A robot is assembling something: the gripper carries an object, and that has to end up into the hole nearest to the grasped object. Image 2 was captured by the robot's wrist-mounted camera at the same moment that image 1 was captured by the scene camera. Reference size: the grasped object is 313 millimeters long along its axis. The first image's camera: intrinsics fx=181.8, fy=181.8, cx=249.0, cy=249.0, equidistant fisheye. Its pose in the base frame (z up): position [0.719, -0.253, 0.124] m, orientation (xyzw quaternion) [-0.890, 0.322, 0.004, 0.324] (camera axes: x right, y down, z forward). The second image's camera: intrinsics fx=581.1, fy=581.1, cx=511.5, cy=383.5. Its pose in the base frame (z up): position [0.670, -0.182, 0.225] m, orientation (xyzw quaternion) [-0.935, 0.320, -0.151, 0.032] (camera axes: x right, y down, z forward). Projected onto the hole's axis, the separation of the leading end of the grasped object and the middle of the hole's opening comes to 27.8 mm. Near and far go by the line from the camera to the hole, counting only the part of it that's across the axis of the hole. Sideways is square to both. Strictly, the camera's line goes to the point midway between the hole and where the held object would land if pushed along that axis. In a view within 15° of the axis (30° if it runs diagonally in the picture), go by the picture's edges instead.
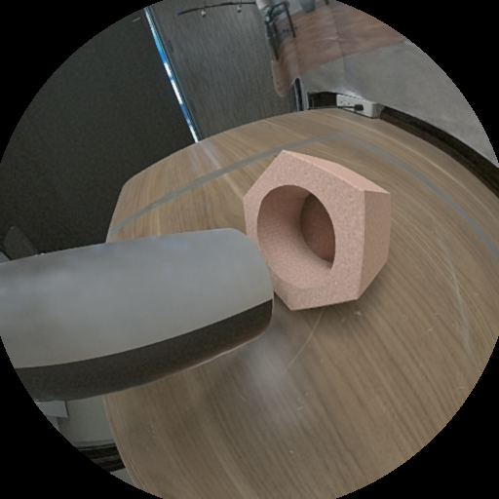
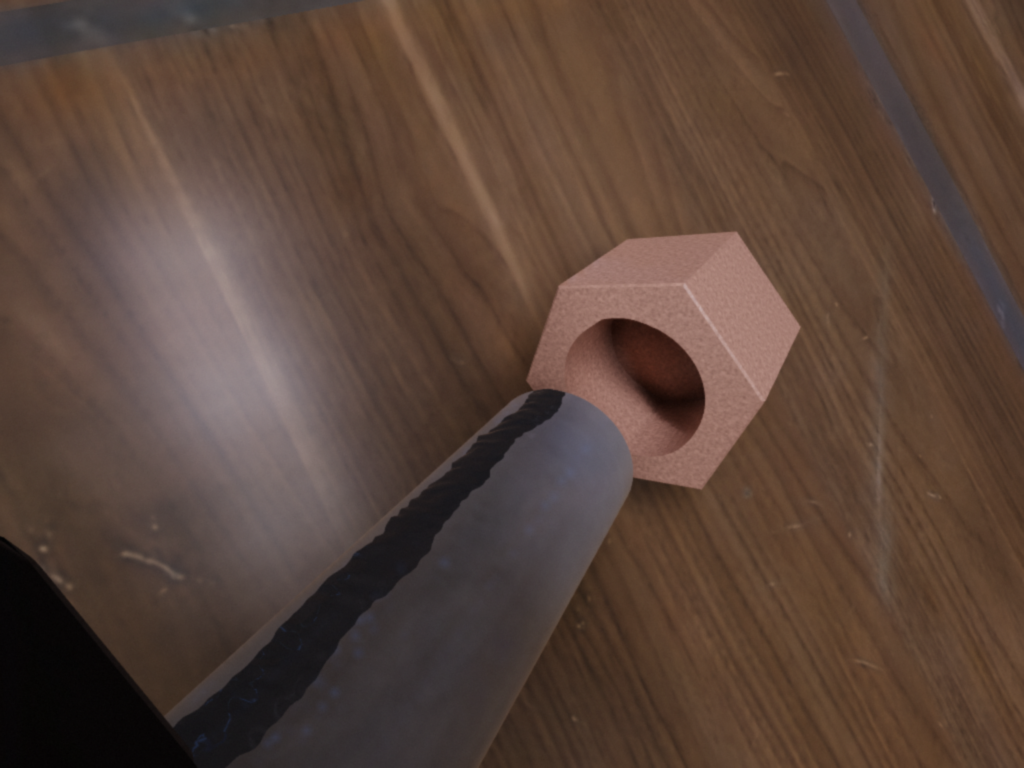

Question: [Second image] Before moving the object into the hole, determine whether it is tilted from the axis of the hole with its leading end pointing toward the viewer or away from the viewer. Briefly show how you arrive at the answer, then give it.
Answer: If it were straight, the object would be seen about 46° from end-on
It's seen about 39° from end-on
Its rear end leans 46 - 39 = 7° toward the viewer, so its leading end points away from the viewer
=> Away

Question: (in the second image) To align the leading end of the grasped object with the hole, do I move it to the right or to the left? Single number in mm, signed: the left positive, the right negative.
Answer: -2.1

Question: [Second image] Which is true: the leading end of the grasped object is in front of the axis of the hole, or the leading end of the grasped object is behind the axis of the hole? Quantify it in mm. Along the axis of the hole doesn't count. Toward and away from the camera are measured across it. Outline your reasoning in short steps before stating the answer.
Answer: The second image: leading end at x=561, y=457, hole at x=630, y=390
The first image: leading end at x=235, y=284, hole at x=289, y=237
Let g be the gap along the axis, d the offset away from the second image's camera, and s the offset to the right in the second image
s ≈ -2.1 mm
In the second image it looks 28.8 mm out along the axis: 0.59 g + 0.81 d + 0.01 s = 28.8
In the first image it looks 12.1 mm across the axis (down is positive): 0.86 d + 0.5 s = 12.1
Solving: g = 27.9 mm, d = 15.3 mm
=> 15.3 mm behind

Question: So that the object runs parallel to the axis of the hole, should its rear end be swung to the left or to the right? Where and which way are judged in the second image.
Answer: Left
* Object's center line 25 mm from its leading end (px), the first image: x=178, y=300
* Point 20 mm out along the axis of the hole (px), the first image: x=255, y=247
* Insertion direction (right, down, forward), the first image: [0.80, -0.23, 0.55]
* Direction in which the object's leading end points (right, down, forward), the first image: [0.77, -0.14, 0.62]
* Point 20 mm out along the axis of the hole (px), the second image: x=603, y=421
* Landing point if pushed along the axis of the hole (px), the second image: x=600, y=413
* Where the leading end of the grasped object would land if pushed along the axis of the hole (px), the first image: x=282, y=265
